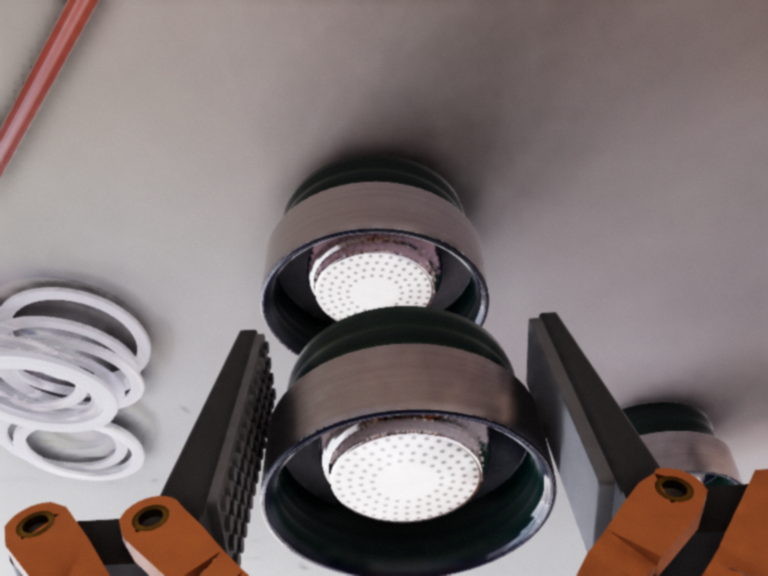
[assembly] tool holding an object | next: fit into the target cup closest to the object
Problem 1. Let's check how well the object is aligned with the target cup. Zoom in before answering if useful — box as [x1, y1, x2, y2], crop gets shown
[230, 100, 680, 550]
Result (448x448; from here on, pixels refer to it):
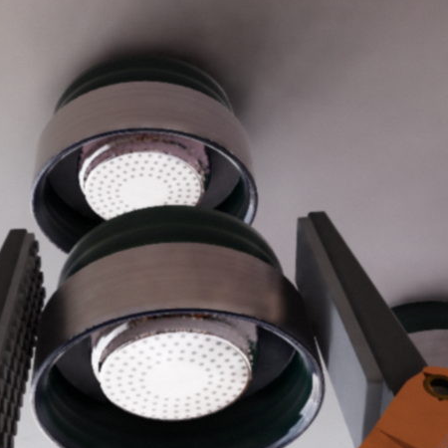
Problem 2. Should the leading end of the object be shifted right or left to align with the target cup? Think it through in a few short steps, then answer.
Leading end at [170, 285], target cup at [144, 210]
Gap along the axis ≈ 28.0 mm
Pushed straight in, it lands at [167, 206]
Its miss has a component of 22.7 px right
Scale that way ≈ 3.34 px/mm
Offset = 22.7 / 3.34 = 6.8 mm
Answer: left
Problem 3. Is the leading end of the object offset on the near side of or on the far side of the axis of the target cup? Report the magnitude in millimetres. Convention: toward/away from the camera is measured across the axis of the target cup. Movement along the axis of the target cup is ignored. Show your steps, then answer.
Leading end at [170, 285], target cup at [144, 210]
Gap along the axis ≈ 28.0 mm
Pushed straight in, it lands at [167, 206]
Its miss has a component of 3.4 px to the near side
Scale that way ≈ 2.13 px/mm
Offset = 3.4 / 2.13 = 1.6 mm
Answer: near side, 1.6 mm
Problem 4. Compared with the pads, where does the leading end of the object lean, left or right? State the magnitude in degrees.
0°
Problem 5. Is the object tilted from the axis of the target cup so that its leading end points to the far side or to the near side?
far side
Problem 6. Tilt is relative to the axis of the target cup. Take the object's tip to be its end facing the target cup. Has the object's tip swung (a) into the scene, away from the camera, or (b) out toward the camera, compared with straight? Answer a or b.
a
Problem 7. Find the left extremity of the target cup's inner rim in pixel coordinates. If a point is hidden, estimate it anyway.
[36, 213]
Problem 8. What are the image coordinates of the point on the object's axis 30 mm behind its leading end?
[176, 379]
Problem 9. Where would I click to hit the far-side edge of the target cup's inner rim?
[147, 271]
